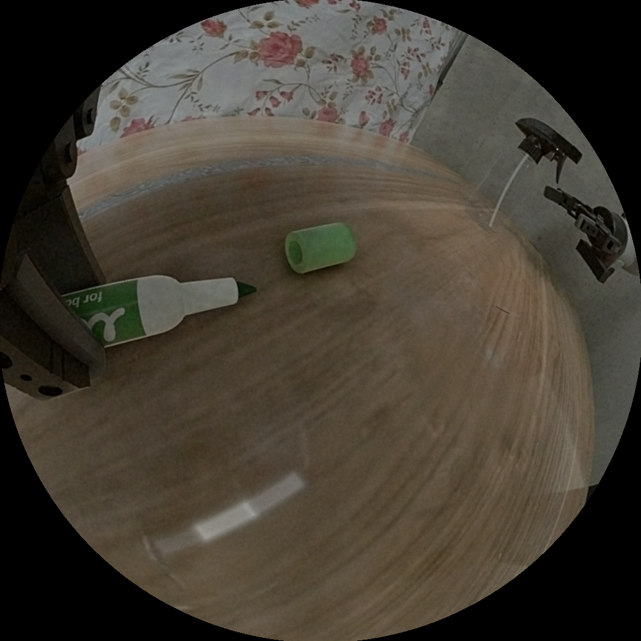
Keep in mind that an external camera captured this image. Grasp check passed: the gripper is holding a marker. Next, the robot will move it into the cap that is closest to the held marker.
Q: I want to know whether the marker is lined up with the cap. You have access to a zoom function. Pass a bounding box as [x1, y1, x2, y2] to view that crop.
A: [120, 150, 360, 390]
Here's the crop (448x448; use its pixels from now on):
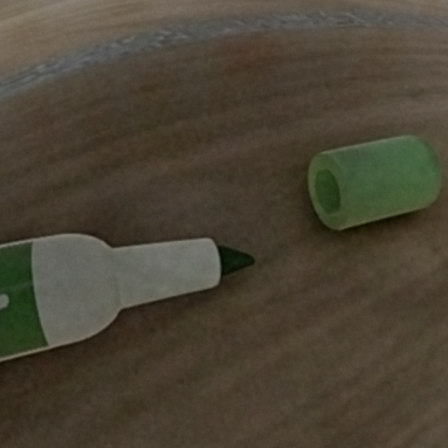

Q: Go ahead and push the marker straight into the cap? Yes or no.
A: No. Tilt the marker's back end 10.4° down in the image and 5.1° farther from the camera, pivoting on its leading end. Move the marker 7.7 mm up in the image and 3.9 mm farther from the camera. Then push it straight in.

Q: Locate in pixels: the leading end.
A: (252, 258)

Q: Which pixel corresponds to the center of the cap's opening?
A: (327, 191)

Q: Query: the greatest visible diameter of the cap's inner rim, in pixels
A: 48 px

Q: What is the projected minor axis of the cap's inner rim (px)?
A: 23 px

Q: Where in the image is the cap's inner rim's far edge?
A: (316, 195)

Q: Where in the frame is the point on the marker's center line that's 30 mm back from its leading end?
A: (73, 289)

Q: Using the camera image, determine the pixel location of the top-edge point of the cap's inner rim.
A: (320, 168)

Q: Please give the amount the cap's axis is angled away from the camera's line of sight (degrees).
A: 61.5°

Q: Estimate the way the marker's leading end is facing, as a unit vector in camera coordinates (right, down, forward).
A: [0.78, -0.20, 0.60]

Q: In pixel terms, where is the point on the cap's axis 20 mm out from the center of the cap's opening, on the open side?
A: (230, 218)

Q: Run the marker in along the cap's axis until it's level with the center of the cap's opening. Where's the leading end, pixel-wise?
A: (347, 227)

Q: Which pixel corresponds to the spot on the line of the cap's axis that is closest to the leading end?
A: (233, 218)

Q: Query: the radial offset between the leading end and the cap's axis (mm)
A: 8.6 mm
